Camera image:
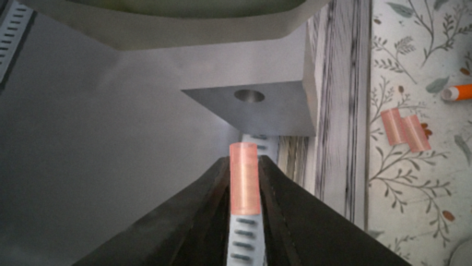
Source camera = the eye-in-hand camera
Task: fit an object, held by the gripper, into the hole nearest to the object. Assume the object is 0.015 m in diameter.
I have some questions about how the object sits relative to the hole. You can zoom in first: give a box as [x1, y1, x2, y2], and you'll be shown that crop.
[190, 60, 370, 240]
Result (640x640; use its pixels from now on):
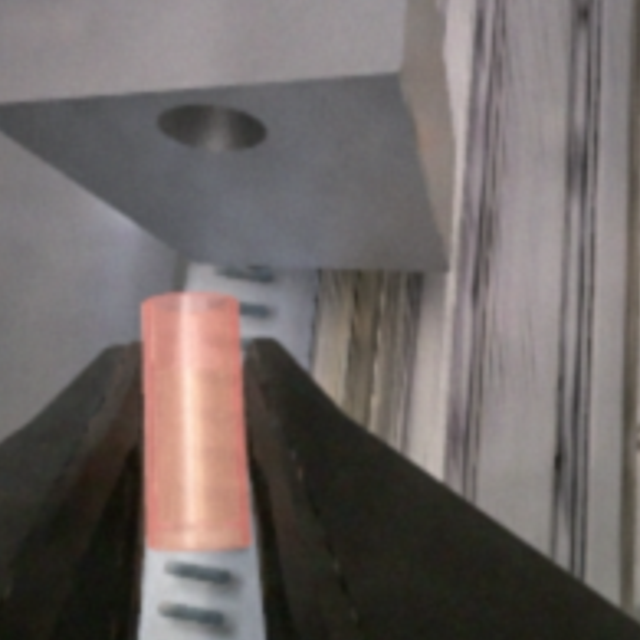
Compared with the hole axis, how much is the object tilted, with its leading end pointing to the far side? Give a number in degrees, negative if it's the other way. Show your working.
If it were straight, the object would be seen about 80° from end-on
It's seen about 77° from end-on
Its back end leans 80 - 77 = 3° to the near side, so its leading end points to the far side
Final answer: +3
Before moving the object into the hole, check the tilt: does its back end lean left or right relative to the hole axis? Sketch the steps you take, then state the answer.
Leading end at [189, 303]
30 mm back along its center line: [197, 508]
If it were straight, that would be at [164, 505]
The difference has a component of 33.0 px right
At about 6.94 px/mm, that's 33.0 / 6.94 = 4.8 mm
Its back end leans asin(4.8 / 30) = 9° that way, so its leading end points left
Final answer: right
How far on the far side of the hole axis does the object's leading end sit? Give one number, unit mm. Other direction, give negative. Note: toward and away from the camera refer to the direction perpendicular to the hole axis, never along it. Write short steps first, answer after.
Leading end at [189, 303], hole at [211, 129]
Gap along the axis ≈ 30.1 mm
Pushed straight in, it lands at [213, 123]
Its miss has a component of 5.4 px to the near side
Scale that way ≈ 2.45 px/mm
Offset = 5.4 / 2.45 = 2.2 mm
Final answer: -2.2
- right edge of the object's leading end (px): [238, 302]
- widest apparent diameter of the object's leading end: 97 px
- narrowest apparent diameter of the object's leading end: 22 px
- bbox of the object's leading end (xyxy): [141, 291, 238, 313]
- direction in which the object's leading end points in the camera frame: [-0.02, -0.96, 0.28]
